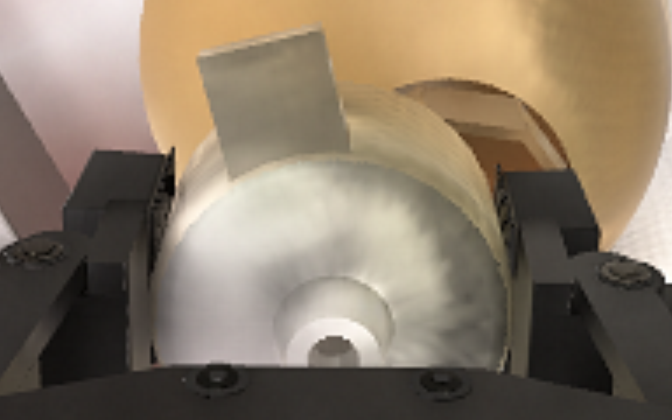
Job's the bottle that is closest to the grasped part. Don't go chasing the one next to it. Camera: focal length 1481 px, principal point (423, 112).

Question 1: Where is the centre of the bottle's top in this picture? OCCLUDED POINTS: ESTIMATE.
(456, 240)
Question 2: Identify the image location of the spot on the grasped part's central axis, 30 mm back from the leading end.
(334, 359)
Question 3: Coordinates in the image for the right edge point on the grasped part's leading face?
(495, 214)
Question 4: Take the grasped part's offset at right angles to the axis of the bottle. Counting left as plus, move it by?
-14.0 mm
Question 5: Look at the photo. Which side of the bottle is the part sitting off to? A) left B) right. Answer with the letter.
A
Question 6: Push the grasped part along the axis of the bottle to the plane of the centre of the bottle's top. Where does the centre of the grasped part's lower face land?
(333, 218)
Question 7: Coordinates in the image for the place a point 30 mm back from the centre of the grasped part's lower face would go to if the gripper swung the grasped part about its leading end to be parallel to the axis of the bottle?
(335, 354)
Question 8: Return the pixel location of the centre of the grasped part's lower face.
(333, 232)
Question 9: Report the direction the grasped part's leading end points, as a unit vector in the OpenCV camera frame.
[-0.06, -0.33, 0.94]
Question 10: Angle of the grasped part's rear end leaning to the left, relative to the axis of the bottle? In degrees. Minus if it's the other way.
0
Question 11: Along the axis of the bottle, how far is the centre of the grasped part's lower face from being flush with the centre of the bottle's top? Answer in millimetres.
4.1 mm
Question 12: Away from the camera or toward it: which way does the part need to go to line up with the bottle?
away
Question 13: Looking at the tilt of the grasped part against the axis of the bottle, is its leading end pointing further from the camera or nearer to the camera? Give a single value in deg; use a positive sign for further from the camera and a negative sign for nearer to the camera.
-1
